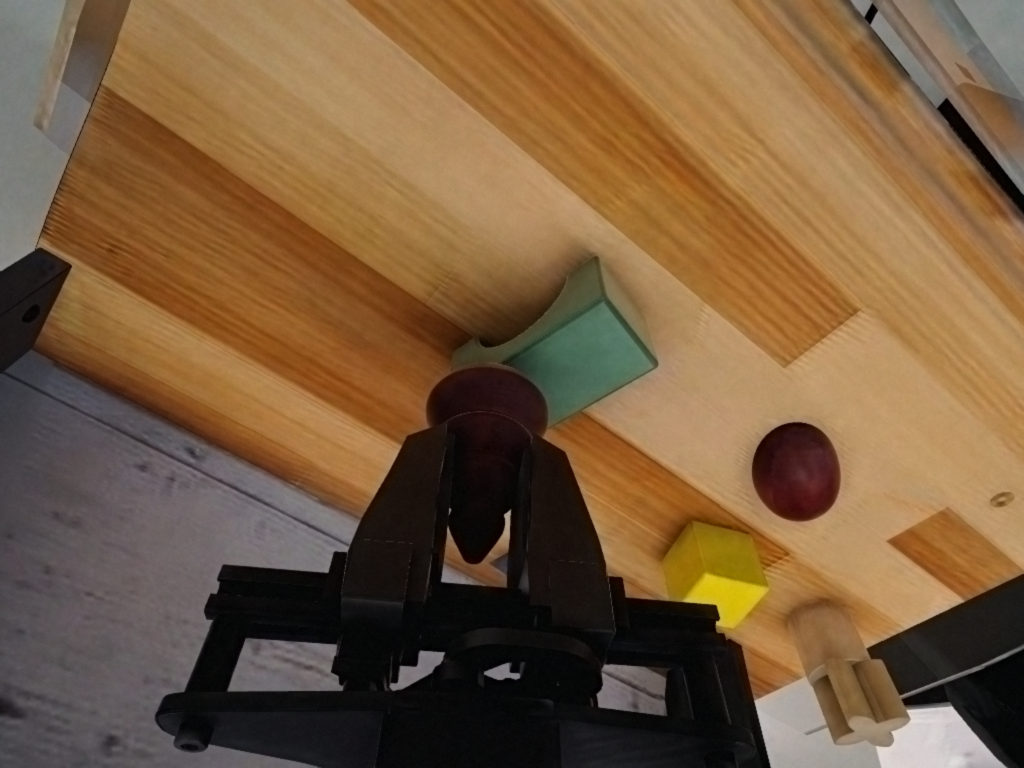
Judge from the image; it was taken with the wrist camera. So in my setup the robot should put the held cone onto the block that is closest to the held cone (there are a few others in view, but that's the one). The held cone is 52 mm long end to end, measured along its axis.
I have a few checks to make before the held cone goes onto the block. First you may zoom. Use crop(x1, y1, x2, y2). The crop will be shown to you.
crop(230, 138, 860, 768)
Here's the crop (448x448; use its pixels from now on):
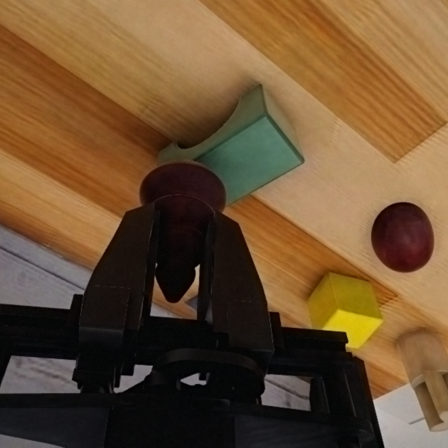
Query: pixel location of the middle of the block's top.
(226, 175)
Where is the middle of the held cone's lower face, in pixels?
(184, 186)
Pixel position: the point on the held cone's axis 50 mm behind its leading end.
(173, 295)
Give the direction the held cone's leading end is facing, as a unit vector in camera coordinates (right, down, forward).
[0.04, -0.68, 0.73]
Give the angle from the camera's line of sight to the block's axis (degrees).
36°
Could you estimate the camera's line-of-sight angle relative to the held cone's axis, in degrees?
44°
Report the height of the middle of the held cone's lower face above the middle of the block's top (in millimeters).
12.5 mm
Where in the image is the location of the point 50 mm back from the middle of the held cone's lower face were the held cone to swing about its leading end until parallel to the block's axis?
(174, 284)
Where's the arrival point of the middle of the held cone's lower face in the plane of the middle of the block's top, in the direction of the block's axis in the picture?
(185, 168)
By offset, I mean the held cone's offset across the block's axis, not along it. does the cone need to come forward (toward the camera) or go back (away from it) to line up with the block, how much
back, 3.0 mm
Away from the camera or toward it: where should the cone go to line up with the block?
Away from it
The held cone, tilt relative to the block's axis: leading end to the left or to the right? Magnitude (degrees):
right, 1°
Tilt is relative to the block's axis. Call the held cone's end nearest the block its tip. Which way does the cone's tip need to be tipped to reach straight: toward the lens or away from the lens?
Away from the lens, by 7°.
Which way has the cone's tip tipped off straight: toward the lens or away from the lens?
Toward the lens, by 7°.
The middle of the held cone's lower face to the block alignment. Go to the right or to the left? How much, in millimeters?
right, 17.4 mm
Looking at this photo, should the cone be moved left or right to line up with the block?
It should be moved right.
